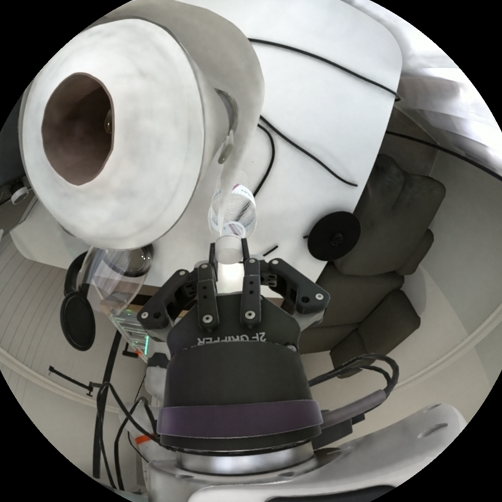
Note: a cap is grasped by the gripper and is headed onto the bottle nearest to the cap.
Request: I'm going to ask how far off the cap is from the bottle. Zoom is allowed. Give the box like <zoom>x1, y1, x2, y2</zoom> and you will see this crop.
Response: <zoom>180, 200, 280, 300</zoom>
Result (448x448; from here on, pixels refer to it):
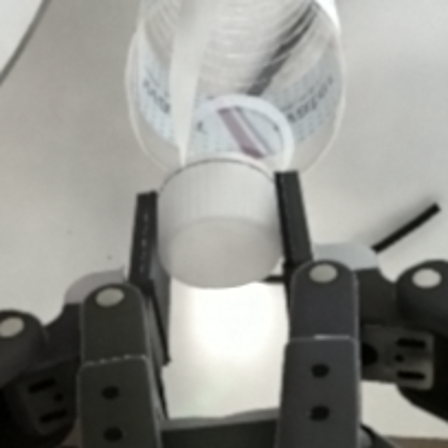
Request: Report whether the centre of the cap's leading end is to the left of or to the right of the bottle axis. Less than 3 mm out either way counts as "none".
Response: left
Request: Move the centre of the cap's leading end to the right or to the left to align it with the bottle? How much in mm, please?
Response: right, 4.5 mm
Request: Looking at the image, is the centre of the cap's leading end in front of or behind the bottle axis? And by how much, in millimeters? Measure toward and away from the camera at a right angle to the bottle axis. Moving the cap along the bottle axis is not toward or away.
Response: in front, 1.8 mm
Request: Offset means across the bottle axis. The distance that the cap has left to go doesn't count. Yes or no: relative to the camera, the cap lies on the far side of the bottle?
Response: No
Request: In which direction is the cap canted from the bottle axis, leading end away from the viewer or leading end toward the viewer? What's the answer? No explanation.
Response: toward
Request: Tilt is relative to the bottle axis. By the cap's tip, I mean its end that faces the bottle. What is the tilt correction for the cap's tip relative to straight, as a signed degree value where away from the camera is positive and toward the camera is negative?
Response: +11°
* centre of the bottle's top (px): (237, 185)
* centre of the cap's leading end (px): (218, 194)
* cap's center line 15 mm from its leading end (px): (220, 245)
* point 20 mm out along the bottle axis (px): (237, 239)
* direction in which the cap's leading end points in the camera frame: [-0.11, -0.76, 0.64]
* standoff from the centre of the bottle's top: 5.9 mm
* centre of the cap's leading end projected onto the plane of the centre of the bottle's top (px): (218, 179)
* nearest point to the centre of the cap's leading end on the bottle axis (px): (237, 200)
